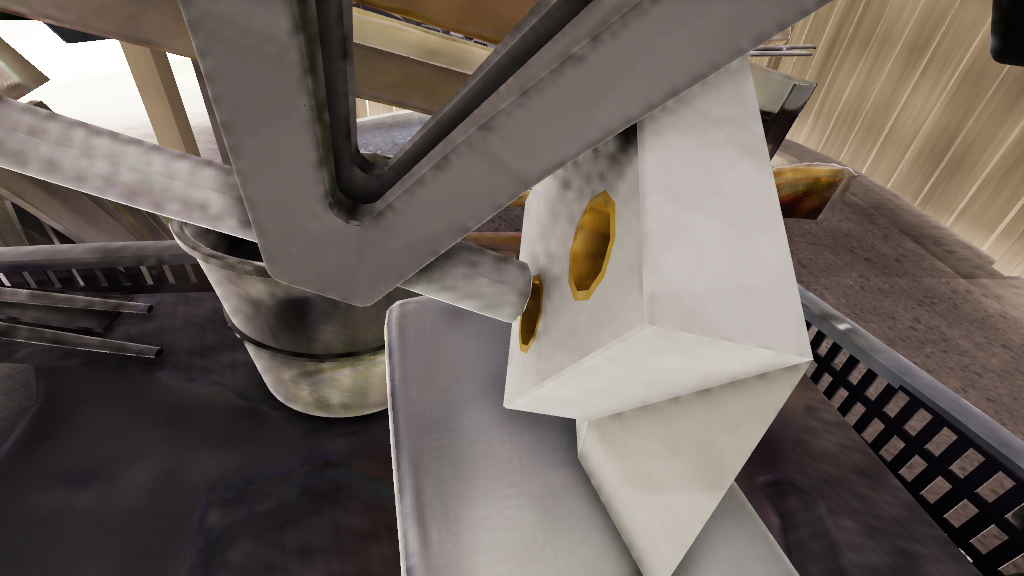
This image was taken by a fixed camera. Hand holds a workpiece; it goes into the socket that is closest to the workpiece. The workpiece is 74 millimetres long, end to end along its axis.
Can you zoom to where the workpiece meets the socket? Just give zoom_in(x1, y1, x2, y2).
zoom_in(390, 180, 610, 400)
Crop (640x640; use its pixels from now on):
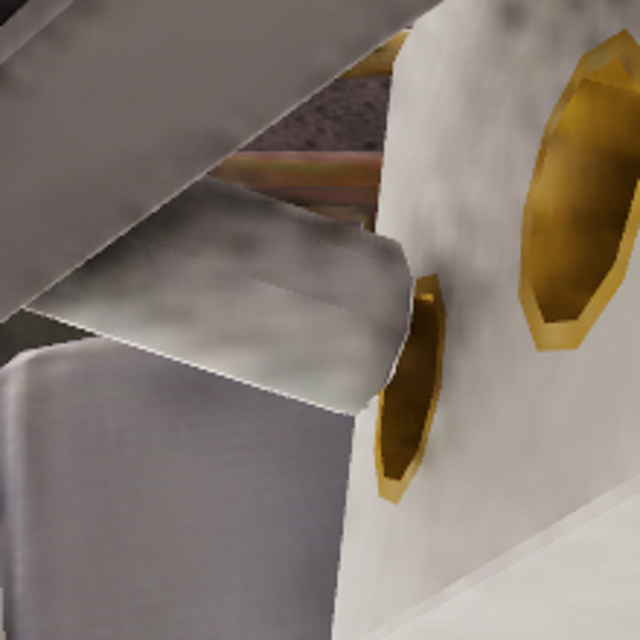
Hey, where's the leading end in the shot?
(376, 330)
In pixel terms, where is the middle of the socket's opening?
(407, 386)
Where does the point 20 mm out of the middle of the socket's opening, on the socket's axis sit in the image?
(91, 322)
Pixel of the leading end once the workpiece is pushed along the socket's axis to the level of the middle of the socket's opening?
(423, 340)
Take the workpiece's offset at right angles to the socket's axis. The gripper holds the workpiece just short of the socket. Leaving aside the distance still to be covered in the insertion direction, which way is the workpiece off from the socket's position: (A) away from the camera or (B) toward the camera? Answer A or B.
B
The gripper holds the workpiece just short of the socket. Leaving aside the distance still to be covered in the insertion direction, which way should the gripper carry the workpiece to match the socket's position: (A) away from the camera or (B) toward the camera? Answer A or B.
A
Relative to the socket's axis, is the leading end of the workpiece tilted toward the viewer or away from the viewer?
Away
